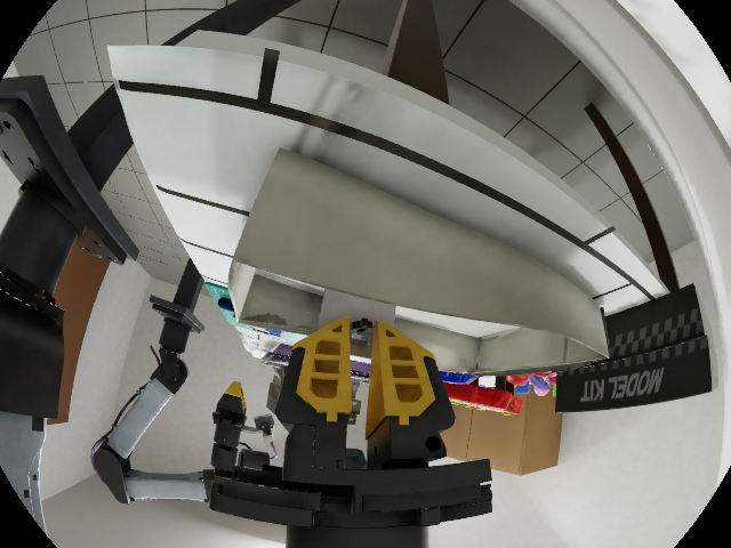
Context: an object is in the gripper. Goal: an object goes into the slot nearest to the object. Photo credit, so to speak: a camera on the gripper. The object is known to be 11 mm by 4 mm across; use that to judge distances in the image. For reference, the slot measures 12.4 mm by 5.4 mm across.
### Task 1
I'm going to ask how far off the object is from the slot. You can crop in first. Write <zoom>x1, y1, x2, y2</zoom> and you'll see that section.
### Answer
<zoom>300, 280, 420, 400</zoom>
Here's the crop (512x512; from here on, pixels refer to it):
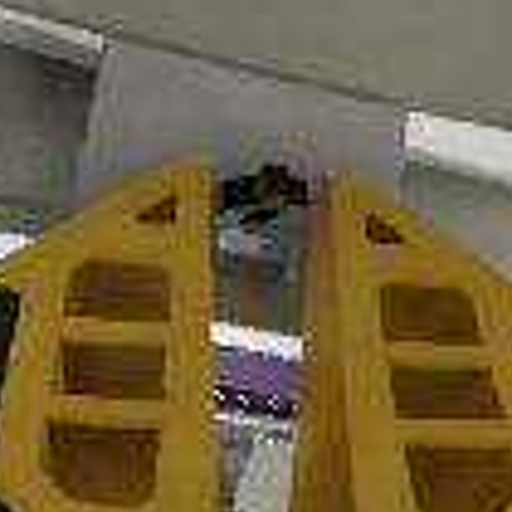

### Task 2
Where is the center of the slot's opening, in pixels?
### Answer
(259, 255)

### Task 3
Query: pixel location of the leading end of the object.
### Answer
(245, 221)

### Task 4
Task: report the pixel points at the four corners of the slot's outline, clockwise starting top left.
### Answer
(220, 229), (305, 245), (299, 282), (214, 265)

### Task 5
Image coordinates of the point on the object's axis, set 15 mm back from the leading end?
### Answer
(264, 196)

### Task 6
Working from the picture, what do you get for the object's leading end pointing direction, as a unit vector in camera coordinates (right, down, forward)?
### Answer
[-0.18, 0.40, 0.90]

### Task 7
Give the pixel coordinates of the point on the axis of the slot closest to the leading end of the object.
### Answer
(270, 244)

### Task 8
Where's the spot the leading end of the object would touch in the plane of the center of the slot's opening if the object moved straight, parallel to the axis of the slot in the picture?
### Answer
(236, 233)

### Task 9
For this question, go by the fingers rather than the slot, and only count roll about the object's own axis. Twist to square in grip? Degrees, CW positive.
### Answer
+7°

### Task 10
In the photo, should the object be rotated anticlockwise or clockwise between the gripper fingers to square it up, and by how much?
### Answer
It should be rotated 7° clockwise between the fingers.

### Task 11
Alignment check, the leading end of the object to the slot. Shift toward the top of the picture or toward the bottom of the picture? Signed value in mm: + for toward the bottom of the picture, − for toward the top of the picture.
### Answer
3.2

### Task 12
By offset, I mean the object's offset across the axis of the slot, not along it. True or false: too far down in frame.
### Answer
False

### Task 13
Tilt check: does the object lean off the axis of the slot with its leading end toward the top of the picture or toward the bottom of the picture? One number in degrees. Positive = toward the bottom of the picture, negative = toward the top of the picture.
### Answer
1

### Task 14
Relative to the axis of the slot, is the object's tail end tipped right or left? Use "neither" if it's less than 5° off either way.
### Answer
neither

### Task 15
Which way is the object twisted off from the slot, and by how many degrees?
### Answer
Counterclockwise, 13°

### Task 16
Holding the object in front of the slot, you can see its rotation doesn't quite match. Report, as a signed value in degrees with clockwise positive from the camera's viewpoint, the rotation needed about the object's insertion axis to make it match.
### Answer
+13 degrees
